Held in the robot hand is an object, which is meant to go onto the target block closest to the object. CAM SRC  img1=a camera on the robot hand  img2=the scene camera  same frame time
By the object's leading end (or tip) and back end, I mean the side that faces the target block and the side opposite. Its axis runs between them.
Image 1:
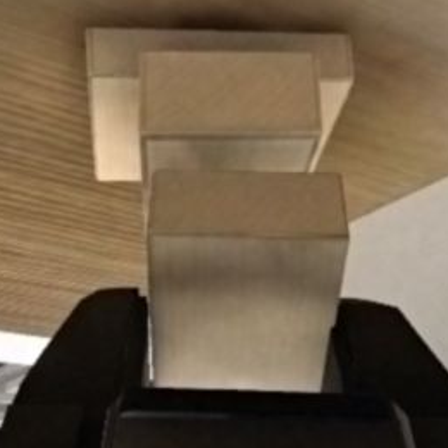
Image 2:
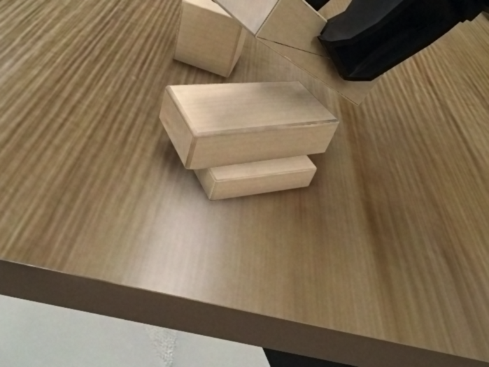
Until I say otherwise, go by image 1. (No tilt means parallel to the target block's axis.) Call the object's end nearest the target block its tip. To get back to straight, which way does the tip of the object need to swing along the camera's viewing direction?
Toward the camera

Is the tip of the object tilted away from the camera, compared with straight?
Yes

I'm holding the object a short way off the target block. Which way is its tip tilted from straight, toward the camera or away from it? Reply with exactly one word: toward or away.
away

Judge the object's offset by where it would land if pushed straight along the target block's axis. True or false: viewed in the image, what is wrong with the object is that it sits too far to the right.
True

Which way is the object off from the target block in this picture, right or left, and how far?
Right, 2.6 mm

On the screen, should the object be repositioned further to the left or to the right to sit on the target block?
It should be repositioned further to the left.

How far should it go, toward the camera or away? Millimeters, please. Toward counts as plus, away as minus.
-5.3 mm

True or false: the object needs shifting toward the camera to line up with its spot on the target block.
False

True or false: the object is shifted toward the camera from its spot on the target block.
True
